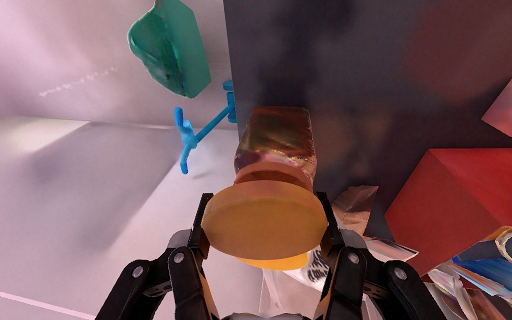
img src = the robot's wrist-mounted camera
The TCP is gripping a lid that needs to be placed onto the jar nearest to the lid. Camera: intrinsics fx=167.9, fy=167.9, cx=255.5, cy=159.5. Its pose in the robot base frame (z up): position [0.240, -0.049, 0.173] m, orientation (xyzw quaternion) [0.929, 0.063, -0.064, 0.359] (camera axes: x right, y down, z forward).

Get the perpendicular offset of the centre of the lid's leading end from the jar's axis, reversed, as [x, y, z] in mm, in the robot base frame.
[4.7, -22.1, 0.0]
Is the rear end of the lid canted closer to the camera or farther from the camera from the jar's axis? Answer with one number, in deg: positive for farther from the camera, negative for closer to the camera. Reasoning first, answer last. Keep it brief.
Leading end at [263, 220]
10 mm back along its center line: [264, 234]
If it were straight, that would be at [261, 234]
The difference has a component of 0.3 px closer to the camera
At about 0.7 px/mm, that's 0.3 / 0.7 = 0.4 mm
Its rear end leans asin(0.4 / 10) = 2° that way, so its leading end points farther from the camera
So: -2
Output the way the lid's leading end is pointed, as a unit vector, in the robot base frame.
[-0.15, -0.04, -0.99]
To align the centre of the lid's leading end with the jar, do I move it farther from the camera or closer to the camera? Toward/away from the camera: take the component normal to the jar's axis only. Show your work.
Leading end at [263, 220], jar at [271, 197]
Gap along the axis ≈ 35.0 mm
Pushed straight on, it lands at [269, 181]
Its miss has a component of 16.0 px closer to the camera
Scale that way ≈ 0.72 px/mm
Offset = 16.0 / 0.72 = 22.2 mm
So: Farther
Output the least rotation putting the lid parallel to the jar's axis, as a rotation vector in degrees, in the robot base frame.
[2, -9, 0]
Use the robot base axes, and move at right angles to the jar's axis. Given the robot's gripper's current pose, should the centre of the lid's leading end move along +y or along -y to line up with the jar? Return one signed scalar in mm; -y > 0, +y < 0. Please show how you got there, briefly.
Move right ≈ 3.7 mm, along [1.00, 0.05, 0.00]
Move farther from the camera ≈ 22.4 mm, along [0.05, -1.00, 0.00]
y: 3.7 × 0.05 + 22.4 × -1.0 = -22.2 mm
So: 22.2
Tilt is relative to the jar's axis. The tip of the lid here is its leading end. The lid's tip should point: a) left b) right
b
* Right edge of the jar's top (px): [312, 204]
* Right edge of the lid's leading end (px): [321, 221]
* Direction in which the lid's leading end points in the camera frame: [0.01, -0.64, 0.77]
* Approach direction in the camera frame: [0.16, -0.66, 0.73]
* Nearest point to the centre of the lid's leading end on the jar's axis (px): [266, 235]
